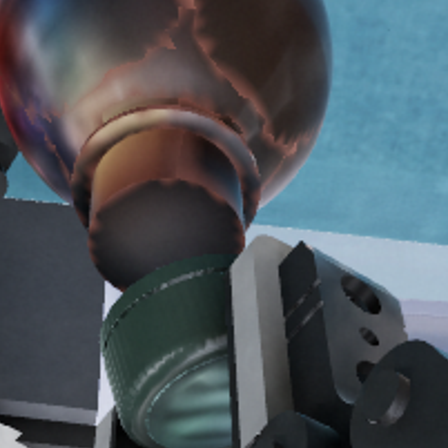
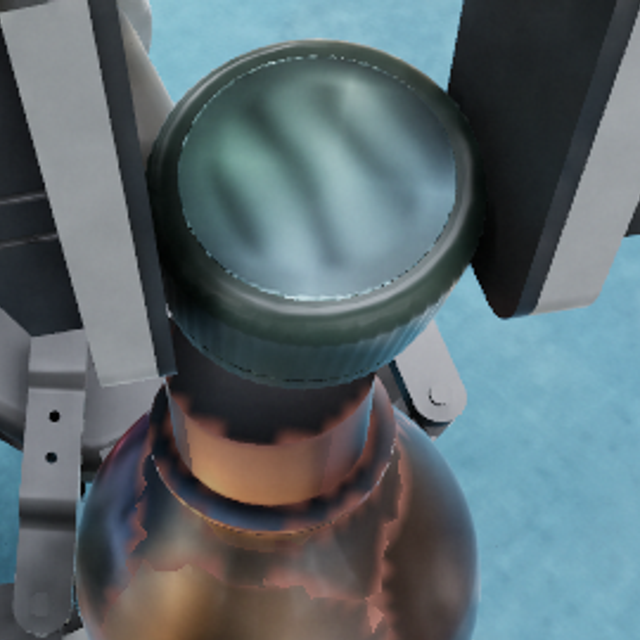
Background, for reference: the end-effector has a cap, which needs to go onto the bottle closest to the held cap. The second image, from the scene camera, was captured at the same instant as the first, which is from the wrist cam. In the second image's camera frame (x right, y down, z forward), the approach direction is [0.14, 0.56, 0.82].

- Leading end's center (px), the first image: (193, 320)
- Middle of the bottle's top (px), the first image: (167, 244)
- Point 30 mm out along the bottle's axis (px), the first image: (167, 375)
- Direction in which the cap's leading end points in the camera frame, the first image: [-0.33, -0.80, 0.50]
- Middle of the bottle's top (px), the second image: (268, 355)
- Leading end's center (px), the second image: (298, 255)
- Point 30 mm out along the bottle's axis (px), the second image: (265, 156)
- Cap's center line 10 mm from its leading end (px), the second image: (308, 206)
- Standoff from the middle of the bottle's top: 19.1 mm
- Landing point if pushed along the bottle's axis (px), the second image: (295, 370)
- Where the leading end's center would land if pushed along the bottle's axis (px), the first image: (191, 241)
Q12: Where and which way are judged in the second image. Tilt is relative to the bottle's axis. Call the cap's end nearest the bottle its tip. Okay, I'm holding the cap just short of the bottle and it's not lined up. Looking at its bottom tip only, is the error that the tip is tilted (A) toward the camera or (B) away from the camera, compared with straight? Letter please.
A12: B
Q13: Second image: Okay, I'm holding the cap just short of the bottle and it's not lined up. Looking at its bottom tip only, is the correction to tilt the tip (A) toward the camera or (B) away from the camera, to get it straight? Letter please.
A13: A
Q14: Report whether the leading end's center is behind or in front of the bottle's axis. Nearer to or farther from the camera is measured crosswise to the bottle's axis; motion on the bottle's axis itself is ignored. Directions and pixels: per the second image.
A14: In front
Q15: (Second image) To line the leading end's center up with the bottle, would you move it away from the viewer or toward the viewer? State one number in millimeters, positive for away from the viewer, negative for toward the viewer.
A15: 2.3
